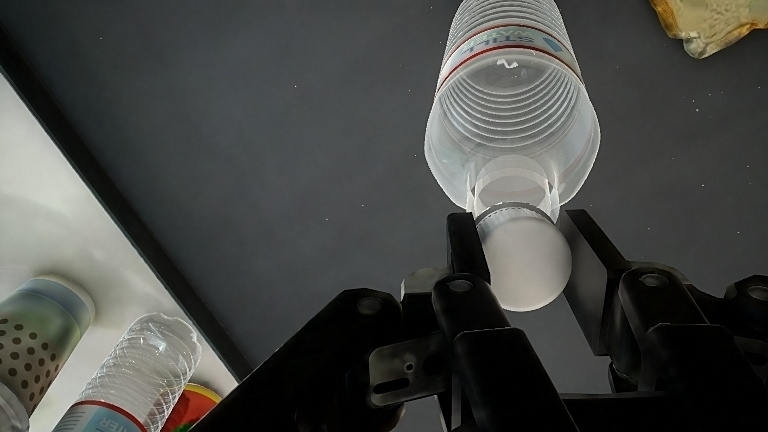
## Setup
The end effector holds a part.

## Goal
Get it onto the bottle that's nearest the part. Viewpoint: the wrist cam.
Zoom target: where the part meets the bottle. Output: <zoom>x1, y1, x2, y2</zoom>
<zoom>430, 150, 630, 350</zoom>
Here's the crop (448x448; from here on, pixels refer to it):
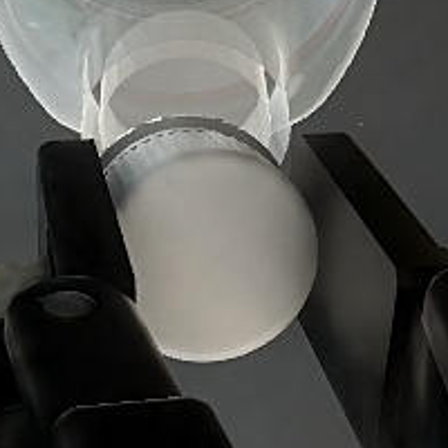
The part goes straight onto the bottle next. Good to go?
Not yet. Tilt the part's tail end 10° left and 18° to the far side, pivoting on its leading end. Shift the part 1 mm right and 5 mm to the near side. Then slide it straight on.
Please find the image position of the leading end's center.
(181, 221)
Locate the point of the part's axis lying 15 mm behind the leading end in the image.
(206, 256)
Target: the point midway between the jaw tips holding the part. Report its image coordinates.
(185, 207)
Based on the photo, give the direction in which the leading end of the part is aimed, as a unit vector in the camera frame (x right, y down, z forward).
[0.01, -0.21, 0.98]
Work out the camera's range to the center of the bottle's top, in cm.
18.6 cm
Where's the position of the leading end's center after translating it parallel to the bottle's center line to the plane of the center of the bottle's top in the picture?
(180, 163)
